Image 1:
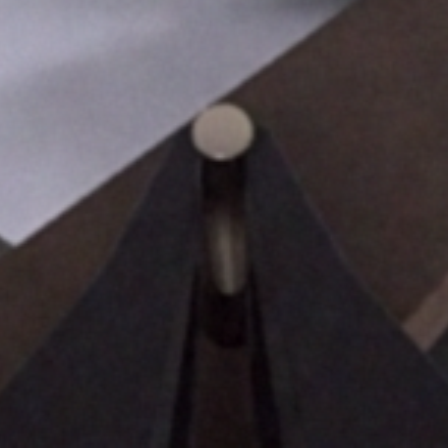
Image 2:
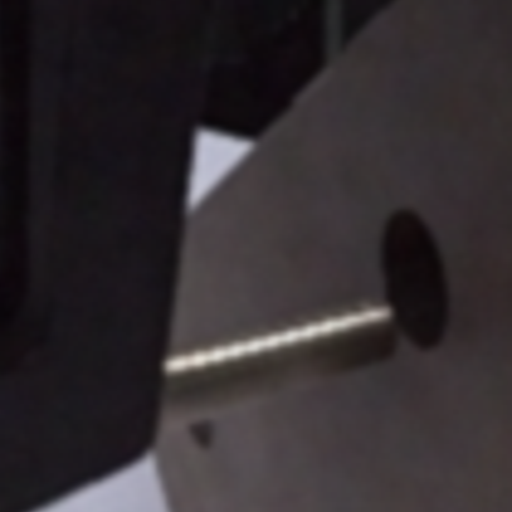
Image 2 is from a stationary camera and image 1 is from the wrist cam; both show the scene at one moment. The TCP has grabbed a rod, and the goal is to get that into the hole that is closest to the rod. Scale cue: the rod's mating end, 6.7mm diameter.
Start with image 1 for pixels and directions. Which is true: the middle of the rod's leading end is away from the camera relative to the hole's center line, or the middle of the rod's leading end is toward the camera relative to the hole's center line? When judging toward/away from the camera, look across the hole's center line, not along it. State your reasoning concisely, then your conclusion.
Image 1: leading end at [229, 277], hole at [231, 307]
Image 2: leading end at [385, 326], hole at [413, 280]
Let g be the gap along the axis, d the offset away from image 1's camera, and s the offset to the right in image 1
s ≈ 0.3 mm
In image 1 it looks 4.0 mm out along the axis: 0.37 g + 0.93 d = 4.0
In image 2 it looks 2.8 mm out along the axis: 0.91 g + 0.18 d + 0.37 s = 2.8
Solving: g = 2.3 mm, d = 3.4 mm
Answer: Away

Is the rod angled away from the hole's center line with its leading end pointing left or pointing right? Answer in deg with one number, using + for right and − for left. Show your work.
Leading end at [229, 277]
30 mm back along its center line: [224, 173]
If it were straight, that would be at [220, 175]
The difference has a component of 4.9 px right
At about 7.23 px/mm, that's 4.9 / 7.23 = 0.7 mm
Its rear end leans asin(0.7 / 30) = 1° that way, so its leading end points left
Answer: -1
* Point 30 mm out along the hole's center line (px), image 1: [221, 208]
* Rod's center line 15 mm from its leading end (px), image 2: [208, 377]
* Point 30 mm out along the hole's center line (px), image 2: [54, 386]
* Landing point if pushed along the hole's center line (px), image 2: [412, 318]
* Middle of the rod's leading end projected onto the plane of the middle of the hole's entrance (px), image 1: [230, 283]
